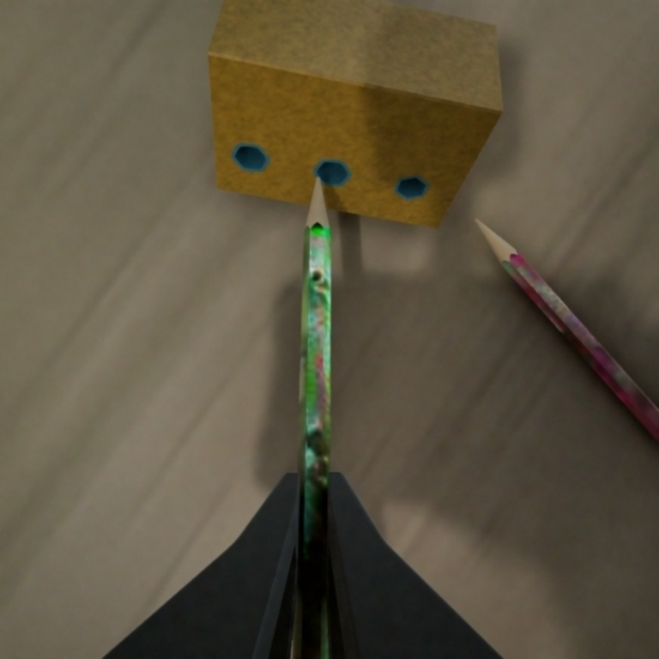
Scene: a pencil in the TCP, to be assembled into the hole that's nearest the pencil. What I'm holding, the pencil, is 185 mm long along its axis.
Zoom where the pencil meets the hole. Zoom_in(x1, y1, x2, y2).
zoom_in(260, 130, 410, 280)
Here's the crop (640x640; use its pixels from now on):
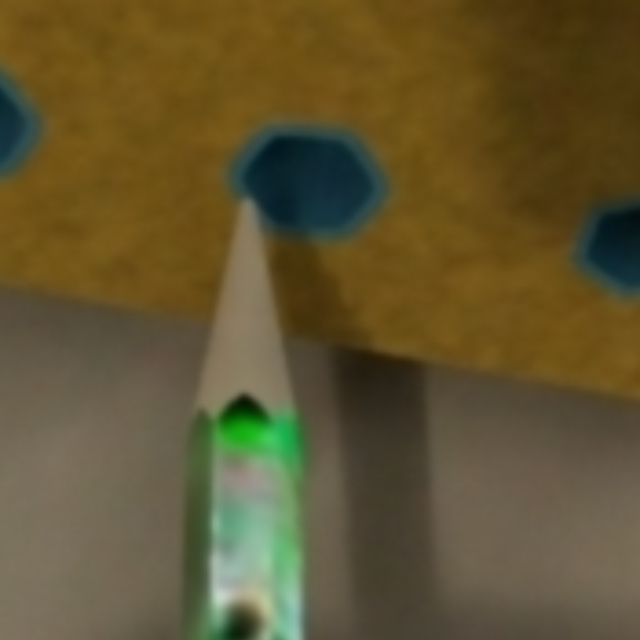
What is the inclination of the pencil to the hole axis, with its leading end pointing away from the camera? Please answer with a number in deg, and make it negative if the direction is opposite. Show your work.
If it were straight, the pencil would be seen about 47° from end-on
It's seen about 51° from end-on
Its rear end leans 51 - 47 = 4° further from the camera, so its leading end points nearer to the camera
Answer: -4
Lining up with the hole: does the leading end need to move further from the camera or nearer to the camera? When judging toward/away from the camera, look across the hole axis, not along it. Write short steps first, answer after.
Leading end at (247, 204), hole at (308, 183)
Gap along the axis ≈ 6.4 mm
Pushed straight in, it lands at (257, 135)
Its miss has a component of 40.3 px nearer to the camera
Scale that way ≈ 10.3 px/mm
Offset = 40.3 / 10.3 = 3.9 mm
Answer: further
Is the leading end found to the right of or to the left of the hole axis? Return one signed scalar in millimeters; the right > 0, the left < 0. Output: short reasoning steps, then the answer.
Leading end at (247, 204), hole at (308, 183)
Gap along the axis ≈ 6.4 mm
Pushed straight in, it lands at (257, 135)
Its miss has a component of 56.6 px to the left
Scale that way ≈ 14.0 px/mm
Offset = 56.6 / 14.0 = 4.0 mm
Answer: -4.0
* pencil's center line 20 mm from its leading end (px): (244, 450)
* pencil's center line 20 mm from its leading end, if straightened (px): (215, 436)
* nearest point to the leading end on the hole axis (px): (299, 251)
